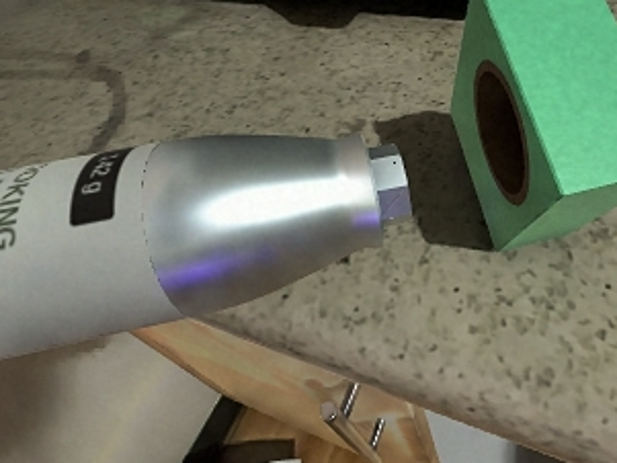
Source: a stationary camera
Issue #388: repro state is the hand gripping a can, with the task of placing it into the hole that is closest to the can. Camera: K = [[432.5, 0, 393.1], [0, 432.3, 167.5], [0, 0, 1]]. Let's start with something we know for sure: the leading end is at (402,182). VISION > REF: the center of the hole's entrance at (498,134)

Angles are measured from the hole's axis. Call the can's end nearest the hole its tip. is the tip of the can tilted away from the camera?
yes
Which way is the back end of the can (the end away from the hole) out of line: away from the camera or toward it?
Toward it
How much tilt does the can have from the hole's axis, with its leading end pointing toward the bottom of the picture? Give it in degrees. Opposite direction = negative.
2
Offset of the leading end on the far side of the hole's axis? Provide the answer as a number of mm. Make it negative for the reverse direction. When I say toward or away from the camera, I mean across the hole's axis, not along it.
-1.5
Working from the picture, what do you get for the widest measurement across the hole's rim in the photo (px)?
127
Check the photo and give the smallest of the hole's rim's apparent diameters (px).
38
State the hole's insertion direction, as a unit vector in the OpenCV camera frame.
[0.97, -0.24, 0.04]
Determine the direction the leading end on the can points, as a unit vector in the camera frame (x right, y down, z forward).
[0.98, -0.19, 0.09]
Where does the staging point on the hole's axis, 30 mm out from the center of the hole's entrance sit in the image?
(407,155)
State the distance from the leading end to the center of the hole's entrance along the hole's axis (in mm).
33.5
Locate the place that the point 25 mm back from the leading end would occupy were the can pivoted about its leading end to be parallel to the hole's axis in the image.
(324,201)
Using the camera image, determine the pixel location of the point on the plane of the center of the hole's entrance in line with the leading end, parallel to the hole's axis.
(505,157)
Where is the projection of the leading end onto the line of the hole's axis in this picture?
(396,158)
